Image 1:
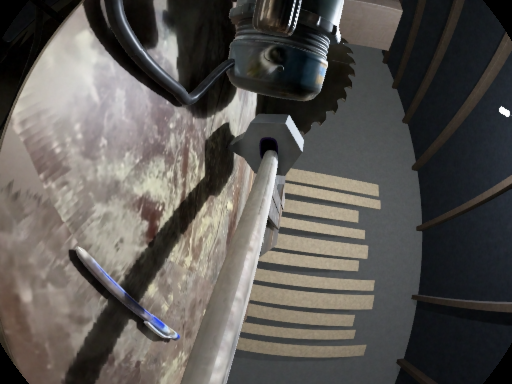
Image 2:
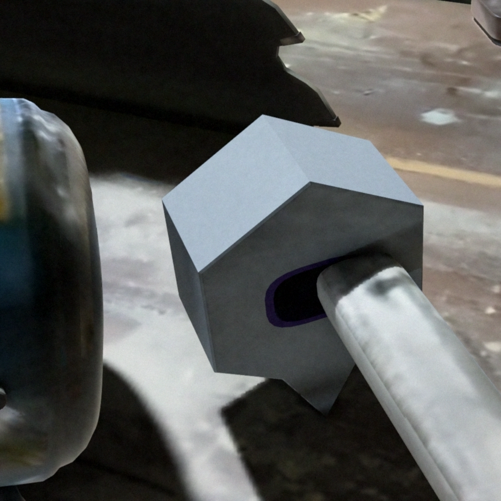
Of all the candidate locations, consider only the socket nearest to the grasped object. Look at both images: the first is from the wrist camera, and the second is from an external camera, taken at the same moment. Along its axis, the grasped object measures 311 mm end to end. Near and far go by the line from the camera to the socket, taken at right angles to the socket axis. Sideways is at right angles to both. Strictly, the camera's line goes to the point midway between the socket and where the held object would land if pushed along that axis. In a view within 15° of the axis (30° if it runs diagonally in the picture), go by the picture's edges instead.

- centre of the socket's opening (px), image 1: (268, 150)
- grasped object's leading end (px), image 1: (271, 159)
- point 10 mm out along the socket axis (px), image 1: (266, 153)
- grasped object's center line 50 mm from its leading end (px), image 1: (265, 180)
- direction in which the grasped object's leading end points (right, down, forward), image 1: [0.19, -0.57, 0.80]
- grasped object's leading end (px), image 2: (355, 277)
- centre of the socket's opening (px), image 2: (317, 291)
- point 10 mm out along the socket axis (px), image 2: (330, 312)
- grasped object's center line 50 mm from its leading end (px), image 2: (428, 381)
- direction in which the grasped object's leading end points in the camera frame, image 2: [-0.31, -0.53, 0.79]
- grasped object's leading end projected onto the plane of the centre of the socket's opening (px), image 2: (352, 273)
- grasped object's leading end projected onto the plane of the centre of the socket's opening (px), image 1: (271, 158)
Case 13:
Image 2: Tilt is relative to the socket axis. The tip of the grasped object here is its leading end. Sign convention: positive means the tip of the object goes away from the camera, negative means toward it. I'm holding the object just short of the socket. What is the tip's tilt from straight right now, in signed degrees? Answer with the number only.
4.1
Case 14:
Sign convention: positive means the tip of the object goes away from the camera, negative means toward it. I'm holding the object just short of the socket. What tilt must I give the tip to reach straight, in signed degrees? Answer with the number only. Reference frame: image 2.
-4.1
